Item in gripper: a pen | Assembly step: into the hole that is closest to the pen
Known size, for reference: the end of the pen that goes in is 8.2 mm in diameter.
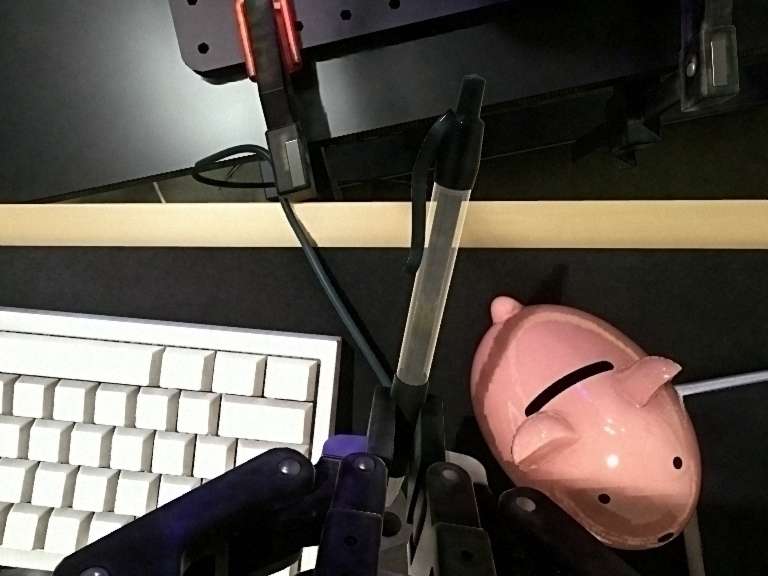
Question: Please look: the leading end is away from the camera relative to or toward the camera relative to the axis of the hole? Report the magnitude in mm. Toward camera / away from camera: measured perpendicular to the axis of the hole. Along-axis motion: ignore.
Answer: toward, 8 mm
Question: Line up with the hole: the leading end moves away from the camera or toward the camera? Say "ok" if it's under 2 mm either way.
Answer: away
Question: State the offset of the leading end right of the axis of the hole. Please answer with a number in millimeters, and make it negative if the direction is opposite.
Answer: -1
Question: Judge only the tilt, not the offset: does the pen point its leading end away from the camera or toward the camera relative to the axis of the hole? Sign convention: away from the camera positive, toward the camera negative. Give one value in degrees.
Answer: -8
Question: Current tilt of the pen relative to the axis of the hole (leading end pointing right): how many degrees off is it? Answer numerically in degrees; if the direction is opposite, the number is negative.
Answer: -5
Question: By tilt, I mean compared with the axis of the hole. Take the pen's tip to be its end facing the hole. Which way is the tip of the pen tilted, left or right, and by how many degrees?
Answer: Left, 5 degrees
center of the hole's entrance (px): (387, 523)
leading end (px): (386, 502)
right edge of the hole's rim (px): (401, 525)
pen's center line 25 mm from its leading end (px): (397, 448)
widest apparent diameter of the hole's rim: 28 px
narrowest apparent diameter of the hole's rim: 25 px
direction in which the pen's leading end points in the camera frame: [-0.15, 0.88, 0.46]
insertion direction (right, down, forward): [-0.05, 0.82, 0.58]
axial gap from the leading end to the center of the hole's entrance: 25 mm
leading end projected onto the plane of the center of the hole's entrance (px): (382, 543)
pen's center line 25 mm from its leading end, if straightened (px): (390, 456)
